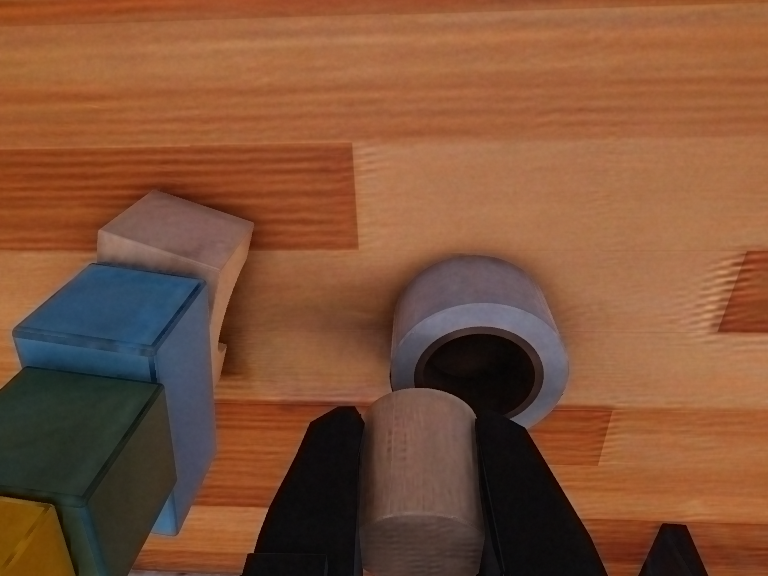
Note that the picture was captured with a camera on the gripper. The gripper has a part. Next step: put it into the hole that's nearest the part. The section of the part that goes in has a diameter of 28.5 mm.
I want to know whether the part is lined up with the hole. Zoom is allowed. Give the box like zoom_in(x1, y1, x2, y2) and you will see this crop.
zoom_in(210, 156, 630, 576)
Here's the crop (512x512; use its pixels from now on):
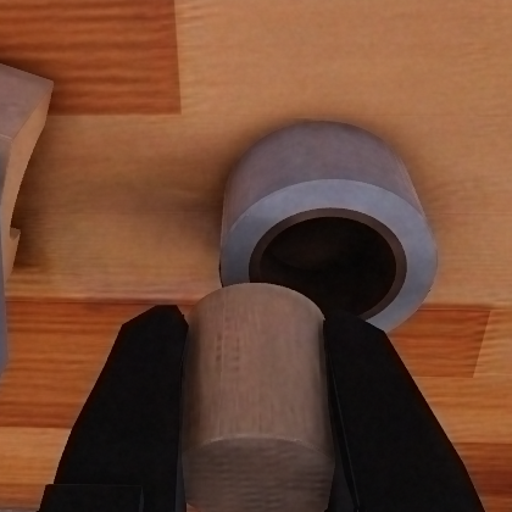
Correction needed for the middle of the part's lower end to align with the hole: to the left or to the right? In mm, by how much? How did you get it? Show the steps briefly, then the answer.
Leading end at [255, 328], hole at [326, 272]
Gap along the axis ≈ 17.2 mm
Pushed straight in, it lands at [255, 272]
Its miss has a component of 71.5 px to the left
Scale that way ≈ 4.53 px/mm
Offset = 71.5 / 4.53 = 15.8 mm
So: right, 15.8 mm
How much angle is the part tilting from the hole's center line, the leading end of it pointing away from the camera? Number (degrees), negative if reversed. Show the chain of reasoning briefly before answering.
Leading end at [255, 328]
30 mm back along its center line: [256, 479]
If it were straight, that would be at [255, 469]
The difference has a component of 10.9 px further from the camera
At about 3.85 px/mm, that's 10.9 / 3.85 = 2.8 mm
Its tail end leans asin(2.8 / 30) = 5° that way, so its leading end points nearer to the camera
So: -5
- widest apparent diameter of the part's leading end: 142 px
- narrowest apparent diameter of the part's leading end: 92 px
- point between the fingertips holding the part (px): [253, 353]
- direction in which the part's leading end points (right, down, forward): [0.05, -0.59, 0.81]
